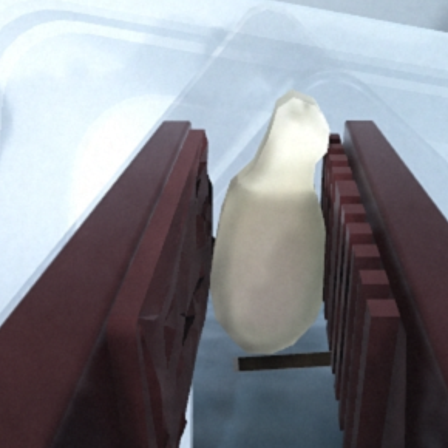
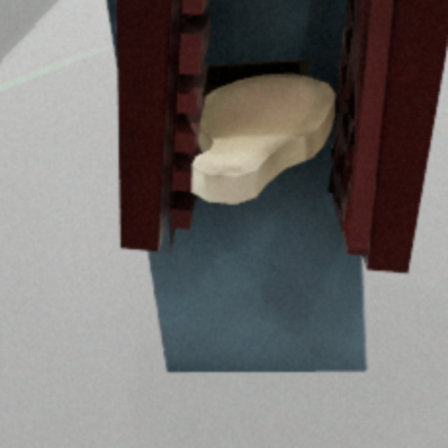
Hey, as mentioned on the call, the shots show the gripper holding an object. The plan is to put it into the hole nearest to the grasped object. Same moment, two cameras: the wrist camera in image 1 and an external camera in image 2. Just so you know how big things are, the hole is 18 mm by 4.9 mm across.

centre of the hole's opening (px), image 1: (300, 360)
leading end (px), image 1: (261, 348)
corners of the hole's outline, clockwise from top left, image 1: (236, 357), (356, 350), (366, 363), (239, 371)
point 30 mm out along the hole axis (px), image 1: (301, 147)
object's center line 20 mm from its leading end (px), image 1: (280, 214)
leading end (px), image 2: (274, 84)
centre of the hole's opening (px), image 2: (230, 82)
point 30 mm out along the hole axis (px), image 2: (219, 217)
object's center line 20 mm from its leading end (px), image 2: (251, 137)
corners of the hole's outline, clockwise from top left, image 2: (159, 70), (300, 60), (302, 94), (164, 103)
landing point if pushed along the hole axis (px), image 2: (274, 75)
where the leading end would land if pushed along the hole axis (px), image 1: (262, 364)
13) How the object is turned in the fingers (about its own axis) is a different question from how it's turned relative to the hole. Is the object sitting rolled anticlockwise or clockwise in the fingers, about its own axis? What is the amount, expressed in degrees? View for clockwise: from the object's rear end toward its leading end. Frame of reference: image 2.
10° anticlockwise
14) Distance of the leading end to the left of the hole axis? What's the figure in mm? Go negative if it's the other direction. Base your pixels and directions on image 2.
-5.5
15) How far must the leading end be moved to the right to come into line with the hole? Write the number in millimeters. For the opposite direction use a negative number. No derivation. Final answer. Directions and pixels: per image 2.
-5.5
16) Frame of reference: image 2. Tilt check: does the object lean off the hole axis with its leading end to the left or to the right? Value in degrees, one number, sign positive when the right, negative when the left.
7
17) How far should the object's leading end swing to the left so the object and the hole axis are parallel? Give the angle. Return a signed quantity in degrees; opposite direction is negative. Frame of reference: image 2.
7
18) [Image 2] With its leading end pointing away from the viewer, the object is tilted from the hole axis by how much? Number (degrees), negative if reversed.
10
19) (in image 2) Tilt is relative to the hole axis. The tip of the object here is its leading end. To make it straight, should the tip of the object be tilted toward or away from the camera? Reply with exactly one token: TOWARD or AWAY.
TOWARD
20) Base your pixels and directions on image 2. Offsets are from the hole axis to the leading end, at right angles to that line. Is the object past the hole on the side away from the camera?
No
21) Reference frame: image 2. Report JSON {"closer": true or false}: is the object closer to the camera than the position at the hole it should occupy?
{"closer": true}
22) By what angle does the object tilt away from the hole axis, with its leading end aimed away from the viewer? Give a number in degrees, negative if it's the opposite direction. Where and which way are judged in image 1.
10
